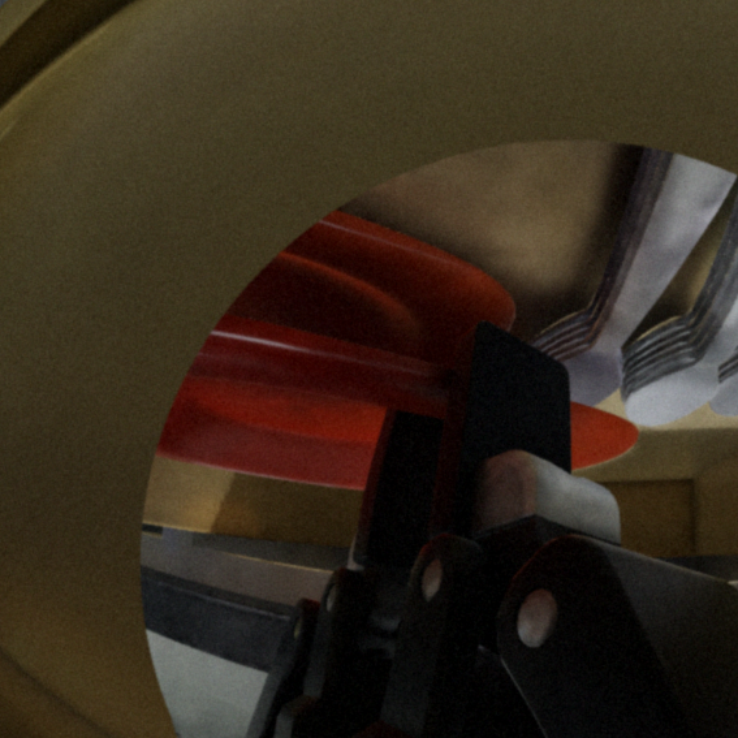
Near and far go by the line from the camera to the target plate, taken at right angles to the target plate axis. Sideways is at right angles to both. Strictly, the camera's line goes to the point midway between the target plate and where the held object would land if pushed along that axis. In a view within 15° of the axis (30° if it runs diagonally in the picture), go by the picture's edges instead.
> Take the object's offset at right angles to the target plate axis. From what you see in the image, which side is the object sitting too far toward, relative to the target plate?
The right

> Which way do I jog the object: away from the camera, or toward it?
away

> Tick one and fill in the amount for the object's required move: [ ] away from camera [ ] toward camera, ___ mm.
Away from camera, 17 mm
